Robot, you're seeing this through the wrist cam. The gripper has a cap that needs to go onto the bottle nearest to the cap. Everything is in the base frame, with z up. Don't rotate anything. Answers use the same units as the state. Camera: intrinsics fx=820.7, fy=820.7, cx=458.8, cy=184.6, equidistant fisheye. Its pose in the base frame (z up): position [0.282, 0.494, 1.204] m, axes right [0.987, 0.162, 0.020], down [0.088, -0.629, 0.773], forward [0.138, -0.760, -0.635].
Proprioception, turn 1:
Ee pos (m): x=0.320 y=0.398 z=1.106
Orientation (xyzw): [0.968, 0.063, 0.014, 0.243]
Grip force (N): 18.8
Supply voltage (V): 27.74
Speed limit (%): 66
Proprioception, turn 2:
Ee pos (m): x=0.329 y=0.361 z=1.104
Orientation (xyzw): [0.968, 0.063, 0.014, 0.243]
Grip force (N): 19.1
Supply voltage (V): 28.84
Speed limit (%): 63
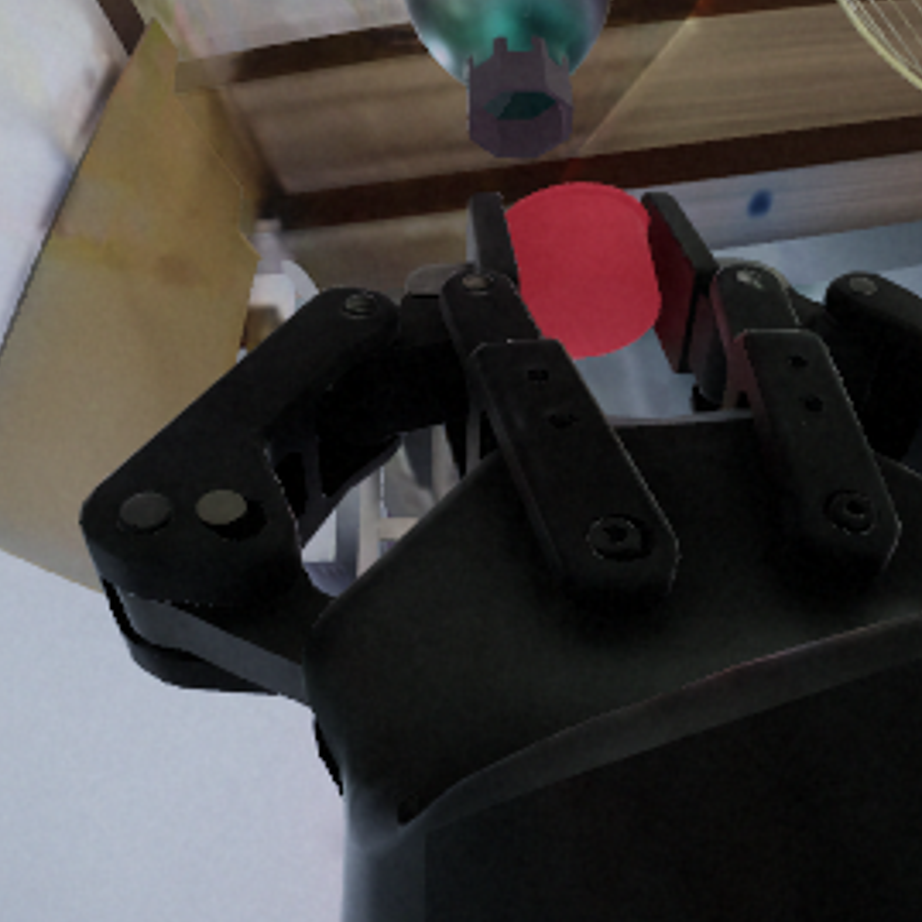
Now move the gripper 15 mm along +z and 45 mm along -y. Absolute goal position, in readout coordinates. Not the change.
x=0.329 y=0.316 z=1.119

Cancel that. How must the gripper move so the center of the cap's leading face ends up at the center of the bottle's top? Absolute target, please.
x=0.321 y=0.358 z=1.070

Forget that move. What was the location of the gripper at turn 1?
x=0.320 y=0.398 z=1.106
